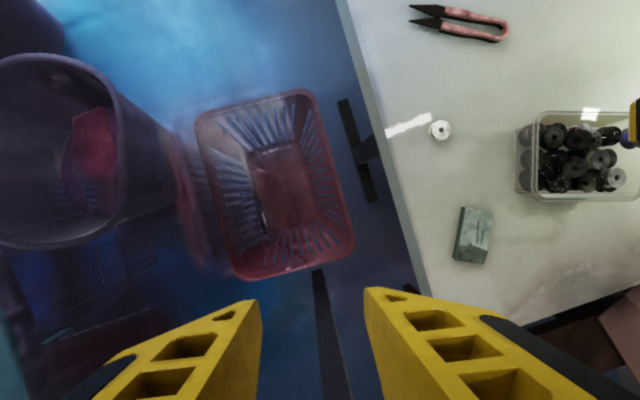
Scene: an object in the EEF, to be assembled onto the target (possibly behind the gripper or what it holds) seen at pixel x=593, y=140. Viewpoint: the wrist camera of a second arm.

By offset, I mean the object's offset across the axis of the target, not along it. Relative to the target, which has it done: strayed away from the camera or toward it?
away
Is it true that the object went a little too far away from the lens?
Yes
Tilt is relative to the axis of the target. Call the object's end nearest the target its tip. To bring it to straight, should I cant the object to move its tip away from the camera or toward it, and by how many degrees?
Tip toward the camera, 4°
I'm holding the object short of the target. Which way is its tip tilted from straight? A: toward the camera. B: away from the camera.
B
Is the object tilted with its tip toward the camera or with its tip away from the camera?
It's tilted 4° with its tip away from the camera.
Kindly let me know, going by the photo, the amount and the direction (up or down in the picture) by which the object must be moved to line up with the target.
Up, 4.4 mm
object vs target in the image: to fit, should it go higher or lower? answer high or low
high
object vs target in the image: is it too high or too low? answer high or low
low
